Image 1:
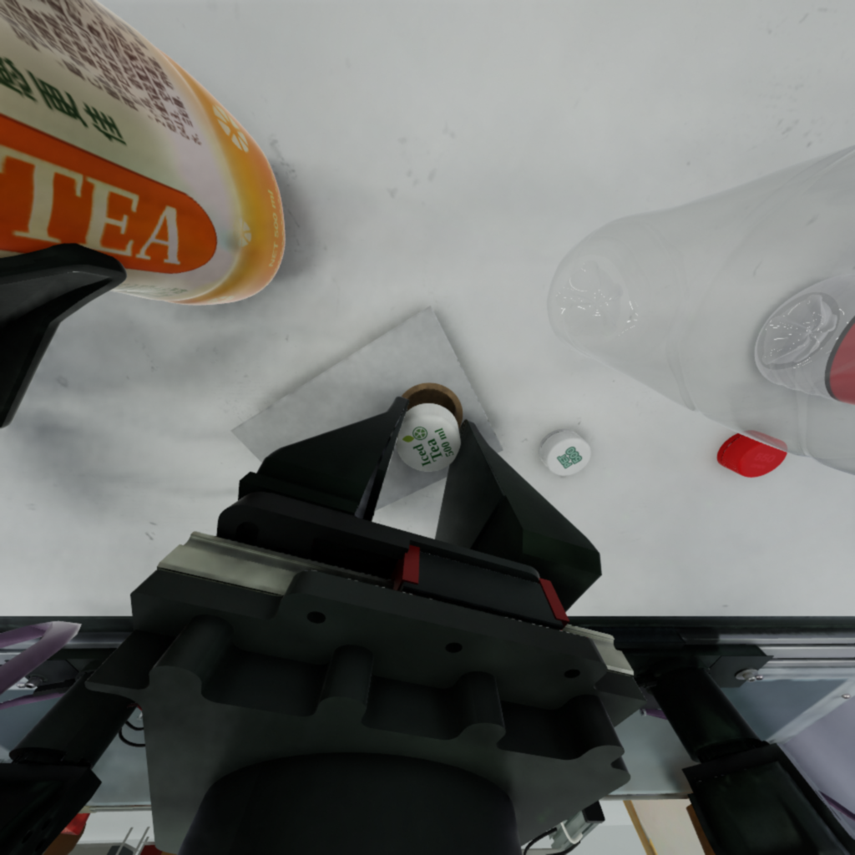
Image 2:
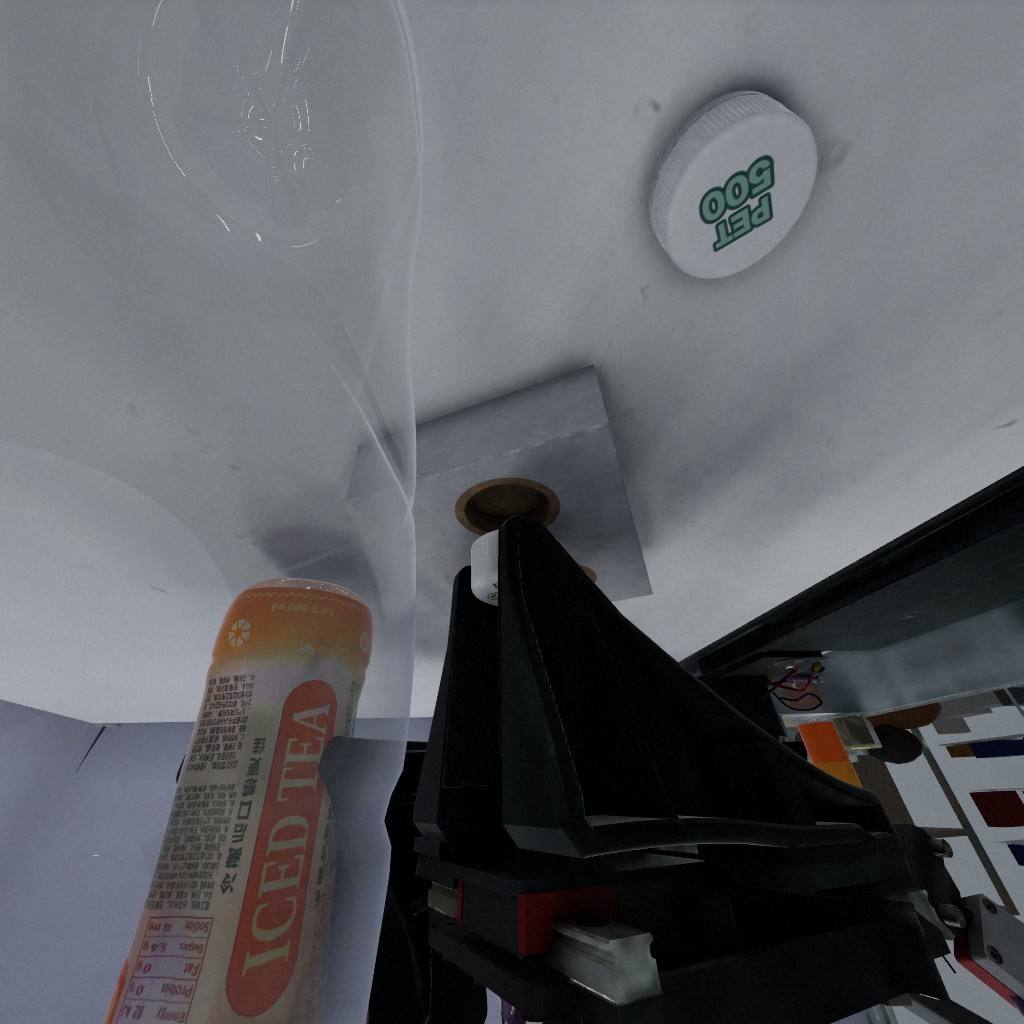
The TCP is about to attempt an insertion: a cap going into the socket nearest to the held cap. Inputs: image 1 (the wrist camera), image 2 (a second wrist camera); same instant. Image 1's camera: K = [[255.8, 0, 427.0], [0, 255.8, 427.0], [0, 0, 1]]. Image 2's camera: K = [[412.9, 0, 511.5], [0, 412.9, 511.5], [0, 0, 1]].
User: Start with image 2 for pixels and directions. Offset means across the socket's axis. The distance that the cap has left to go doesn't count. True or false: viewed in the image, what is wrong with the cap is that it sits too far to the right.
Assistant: True
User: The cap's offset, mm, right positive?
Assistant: 2.1 mm
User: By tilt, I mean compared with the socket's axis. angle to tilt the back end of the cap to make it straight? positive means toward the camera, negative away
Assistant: +2°
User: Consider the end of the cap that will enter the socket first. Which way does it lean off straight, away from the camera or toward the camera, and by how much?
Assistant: Toward the camera, 2°
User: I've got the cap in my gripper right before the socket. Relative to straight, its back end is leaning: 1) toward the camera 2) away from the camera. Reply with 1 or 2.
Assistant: 2
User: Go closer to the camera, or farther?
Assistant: Closer.
